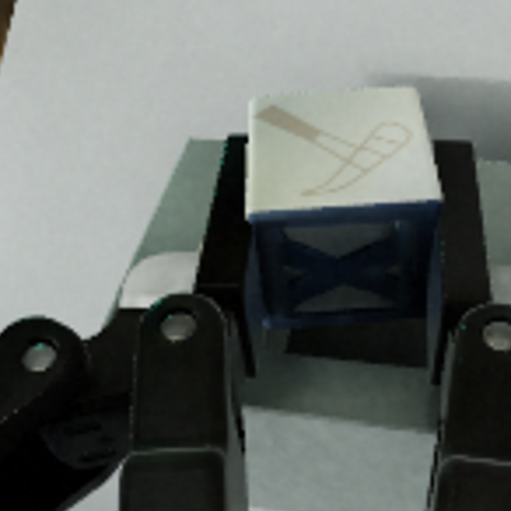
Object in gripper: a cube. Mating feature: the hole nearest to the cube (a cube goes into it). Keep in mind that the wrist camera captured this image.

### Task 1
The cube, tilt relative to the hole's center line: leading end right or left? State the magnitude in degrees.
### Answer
left, 1 degree
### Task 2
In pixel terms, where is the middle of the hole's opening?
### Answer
(364, 290)
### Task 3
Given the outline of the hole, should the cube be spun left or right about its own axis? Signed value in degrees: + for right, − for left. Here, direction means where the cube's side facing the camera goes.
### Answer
-13
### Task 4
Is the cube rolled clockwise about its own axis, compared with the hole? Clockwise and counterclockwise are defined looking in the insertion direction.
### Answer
no
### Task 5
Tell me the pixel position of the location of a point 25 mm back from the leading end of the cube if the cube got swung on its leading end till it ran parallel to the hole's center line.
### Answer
(338, 161)
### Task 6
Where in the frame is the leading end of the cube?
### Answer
(343, 262)
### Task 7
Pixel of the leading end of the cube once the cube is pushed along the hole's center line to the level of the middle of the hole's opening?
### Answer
(343, 269)
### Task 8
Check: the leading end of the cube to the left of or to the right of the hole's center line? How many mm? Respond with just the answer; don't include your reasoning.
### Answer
left, 4 mm
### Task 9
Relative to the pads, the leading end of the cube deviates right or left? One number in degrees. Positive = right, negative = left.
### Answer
1
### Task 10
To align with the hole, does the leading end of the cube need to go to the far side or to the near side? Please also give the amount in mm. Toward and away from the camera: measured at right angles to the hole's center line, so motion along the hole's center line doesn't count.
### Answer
near side, 5 mm
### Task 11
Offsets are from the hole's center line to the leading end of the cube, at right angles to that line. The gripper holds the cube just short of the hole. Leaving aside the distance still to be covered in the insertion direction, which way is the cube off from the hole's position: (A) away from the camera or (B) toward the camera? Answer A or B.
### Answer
A
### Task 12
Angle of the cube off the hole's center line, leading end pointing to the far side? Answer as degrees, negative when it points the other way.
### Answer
0
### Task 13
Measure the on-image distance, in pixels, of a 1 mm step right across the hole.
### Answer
5.4
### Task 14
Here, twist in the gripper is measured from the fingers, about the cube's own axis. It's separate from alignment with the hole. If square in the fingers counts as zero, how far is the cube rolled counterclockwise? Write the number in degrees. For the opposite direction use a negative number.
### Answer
6
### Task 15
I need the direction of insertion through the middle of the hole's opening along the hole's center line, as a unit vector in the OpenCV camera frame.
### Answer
[0.06, 0.70, 0.71]
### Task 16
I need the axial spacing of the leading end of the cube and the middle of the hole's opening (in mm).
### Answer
2 mm
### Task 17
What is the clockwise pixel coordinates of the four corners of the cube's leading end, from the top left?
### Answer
(264, 210), (411, 201), (432, 321), (264, 332)
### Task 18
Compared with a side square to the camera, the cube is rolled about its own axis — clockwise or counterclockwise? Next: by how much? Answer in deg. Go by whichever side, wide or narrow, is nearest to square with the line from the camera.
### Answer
counterclockwise, 3 degrees
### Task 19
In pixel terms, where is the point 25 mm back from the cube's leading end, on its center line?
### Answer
(340, 161)
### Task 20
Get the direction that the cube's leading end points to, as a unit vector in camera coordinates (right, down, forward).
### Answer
[0.05, 0.69, 0.72]
